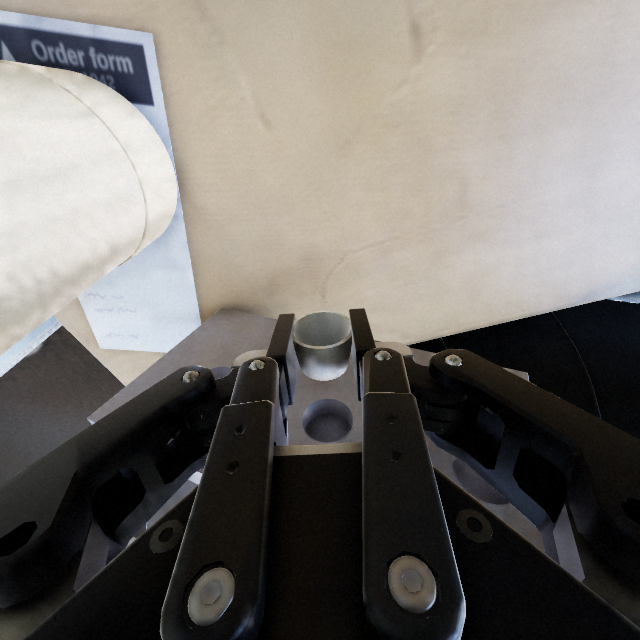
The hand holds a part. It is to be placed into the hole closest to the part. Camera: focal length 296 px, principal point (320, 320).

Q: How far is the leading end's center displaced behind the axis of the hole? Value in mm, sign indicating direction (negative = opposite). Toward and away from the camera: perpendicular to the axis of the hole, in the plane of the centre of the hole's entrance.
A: +6
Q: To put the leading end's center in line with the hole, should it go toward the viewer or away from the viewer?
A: Toward
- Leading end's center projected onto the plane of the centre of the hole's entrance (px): (327, 409)
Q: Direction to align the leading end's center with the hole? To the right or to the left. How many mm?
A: Left, 1 mm
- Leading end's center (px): (324, 364)
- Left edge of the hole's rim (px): (301, 421)
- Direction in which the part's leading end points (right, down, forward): [0.06, 0.82, 0.56]
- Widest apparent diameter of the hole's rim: 51 px
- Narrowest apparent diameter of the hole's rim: 44 px
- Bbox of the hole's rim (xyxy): [301, 398, 352, 442]
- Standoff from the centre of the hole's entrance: 32 mm
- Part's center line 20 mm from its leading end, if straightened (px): (321, 328)
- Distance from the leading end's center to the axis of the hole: 6 mm
